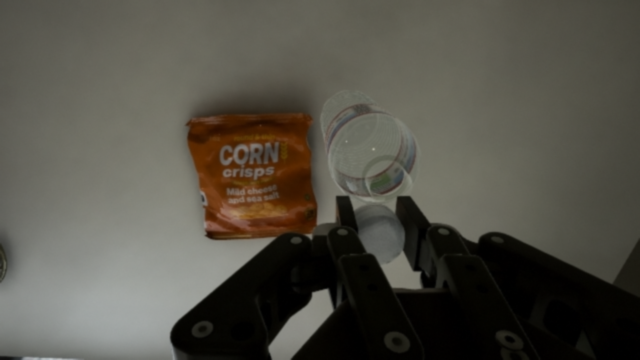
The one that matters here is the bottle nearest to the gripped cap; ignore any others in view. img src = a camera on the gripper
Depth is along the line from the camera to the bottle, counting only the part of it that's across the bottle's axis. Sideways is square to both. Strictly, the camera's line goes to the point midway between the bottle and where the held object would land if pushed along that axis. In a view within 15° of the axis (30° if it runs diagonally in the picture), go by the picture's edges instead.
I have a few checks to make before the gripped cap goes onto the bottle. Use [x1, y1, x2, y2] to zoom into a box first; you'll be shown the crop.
[280, 130, 460, 310]
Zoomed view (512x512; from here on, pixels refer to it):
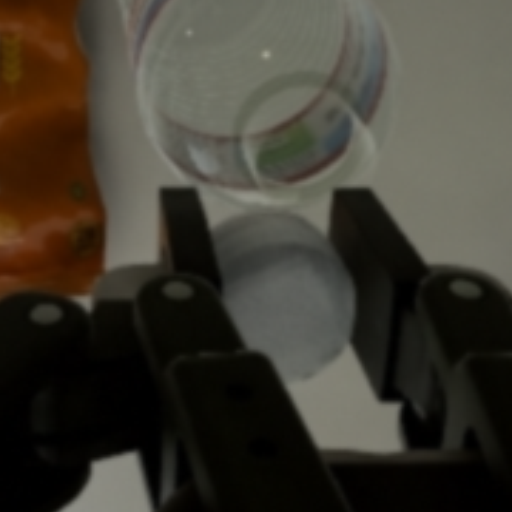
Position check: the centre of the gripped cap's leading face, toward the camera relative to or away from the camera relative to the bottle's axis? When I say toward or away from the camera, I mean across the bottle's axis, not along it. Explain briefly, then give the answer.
Leading end at (262, 280), bottle at (300, 139)
Gap along the axis ≈ 34.7 mm
Pushed straight on, it lands at (230, 197)
Its miss has a component of 22.9 px away from the camera
Scale that way ≈ 4.13 px/mm
Offset = 22.9 / 4.13 = 5.5 mm
Answer: away
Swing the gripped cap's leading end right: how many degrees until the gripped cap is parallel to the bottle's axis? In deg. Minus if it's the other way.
2
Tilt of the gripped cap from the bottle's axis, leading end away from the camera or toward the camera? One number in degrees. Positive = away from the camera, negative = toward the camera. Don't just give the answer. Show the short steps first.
If it were straight, the gripped cap would be seen about 33° from end-on
It's seen about 28° from end-on
Its tail end leans 33 - 28 = 5° toward the camera, so its leading end points away from the camera
Answer: 5
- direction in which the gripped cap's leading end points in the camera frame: [-0.05, -0.29, 0.95]
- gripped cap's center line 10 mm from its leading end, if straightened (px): (273, 310)
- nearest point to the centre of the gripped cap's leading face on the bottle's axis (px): (346, 212)
